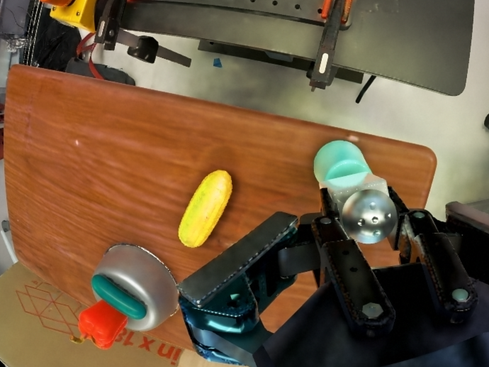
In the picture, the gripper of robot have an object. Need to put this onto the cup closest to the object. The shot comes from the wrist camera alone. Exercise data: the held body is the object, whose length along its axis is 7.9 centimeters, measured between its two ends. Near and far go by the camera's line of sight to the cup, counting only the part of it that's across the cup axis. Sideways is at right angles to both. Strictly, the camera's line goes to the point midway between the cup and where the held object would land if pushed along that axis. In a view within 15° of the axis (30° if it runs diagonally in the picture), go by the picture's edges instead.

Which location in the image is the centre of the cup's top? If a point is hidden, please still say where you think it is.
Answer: (349, 185)
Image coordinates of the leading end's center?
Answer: (347, 200)
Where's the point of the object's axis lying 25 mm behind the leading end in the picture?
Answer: (354, 205)
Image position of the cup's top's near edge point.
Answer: (339, 163)
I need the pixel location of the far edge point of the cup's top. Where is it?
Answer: (359, 206)
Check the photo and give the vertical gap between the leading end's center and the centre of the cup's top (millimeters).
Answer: 16
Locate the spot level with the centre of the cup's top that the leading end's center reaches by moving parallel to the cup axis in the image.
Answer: (344, 193)
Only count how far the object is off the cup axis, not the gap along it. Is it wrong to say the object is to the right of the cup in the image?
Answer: Yes
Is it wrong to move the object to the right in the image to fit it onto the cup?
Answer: No
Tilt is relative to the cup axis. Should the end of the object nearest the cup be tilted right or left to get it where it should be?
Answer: right
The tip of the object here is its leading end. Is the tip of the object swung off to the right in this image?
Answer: No.
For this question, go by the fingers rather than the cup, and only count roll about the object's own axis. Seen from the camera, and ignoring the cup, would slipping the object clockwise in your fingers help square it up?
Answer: Yes
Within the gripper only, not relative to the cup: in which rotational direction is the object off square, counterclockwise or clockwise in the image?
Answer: Counterclockwise
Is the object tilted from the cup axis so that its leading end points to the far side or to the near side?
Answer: far side
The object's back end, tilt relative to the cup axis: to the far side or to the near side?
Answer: near side
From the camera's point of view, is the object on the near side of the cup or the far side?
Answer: The far side.
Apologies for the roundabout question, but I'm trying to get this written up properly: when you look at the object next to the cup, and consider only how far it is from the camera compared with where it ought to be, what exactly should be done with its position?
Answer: Move it closer to the camera
